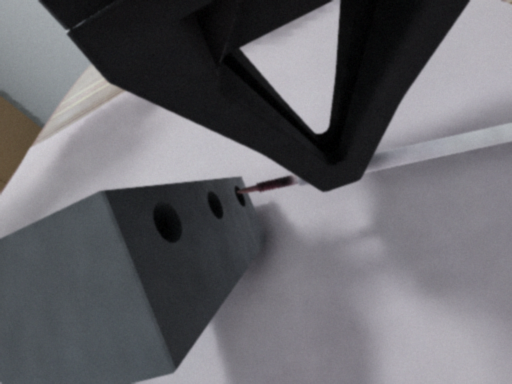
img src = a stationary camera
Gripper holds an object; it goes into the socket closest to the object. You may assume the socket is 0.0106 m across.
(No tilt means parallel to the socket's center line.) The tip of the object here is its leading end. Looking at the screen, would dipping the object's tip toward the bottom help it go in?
Yes

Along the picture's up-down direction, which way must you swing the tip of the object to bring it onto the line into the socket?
Downward

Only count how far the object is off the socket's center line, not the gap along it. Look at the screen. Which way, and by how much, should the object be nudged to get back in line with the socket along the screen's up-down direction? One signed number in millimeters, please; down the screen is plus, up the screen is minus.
+1.3 mm

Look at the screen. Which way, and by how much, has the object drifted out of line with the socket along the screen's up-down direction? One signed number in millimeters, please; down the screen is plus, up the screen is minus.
-1.3 mm

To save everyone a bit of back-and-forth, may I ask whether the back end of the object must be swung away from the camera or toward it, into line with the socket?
Toward

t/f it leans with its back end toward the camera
false

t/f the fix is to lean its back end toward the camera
true

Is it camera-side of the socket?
No.

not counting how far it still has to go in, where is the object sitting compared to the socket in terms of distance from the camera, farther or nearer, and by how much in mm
farther, 6.1 mm
